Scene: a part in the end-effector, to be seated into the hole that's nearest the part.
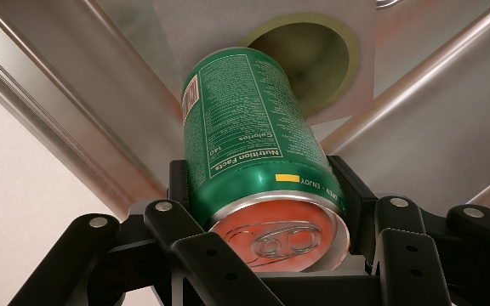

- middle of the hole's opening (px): [290, 74]
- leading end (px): [233, 92]
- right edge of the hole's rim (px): [349, 56]
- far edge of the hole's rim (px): [298, 113]
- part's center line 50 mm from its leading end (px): [248, 152]
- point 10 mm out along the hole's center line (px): [294, 86]
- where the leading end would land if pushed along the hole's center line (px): [231, 83]

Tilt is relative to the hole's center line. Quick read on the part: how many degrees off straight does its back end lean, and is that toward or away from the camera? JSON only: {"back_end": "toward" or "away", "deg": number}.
{"back_end": "toward", "deg": 9}

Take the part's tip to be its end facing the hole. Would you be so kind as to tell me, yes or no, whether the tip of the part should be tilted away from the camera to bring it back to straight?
No

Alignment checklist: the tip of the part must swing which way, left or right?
right

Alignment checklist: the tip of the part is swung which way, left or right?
left

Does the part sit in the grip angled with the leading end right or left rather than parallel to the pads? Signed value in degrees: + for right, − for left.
0
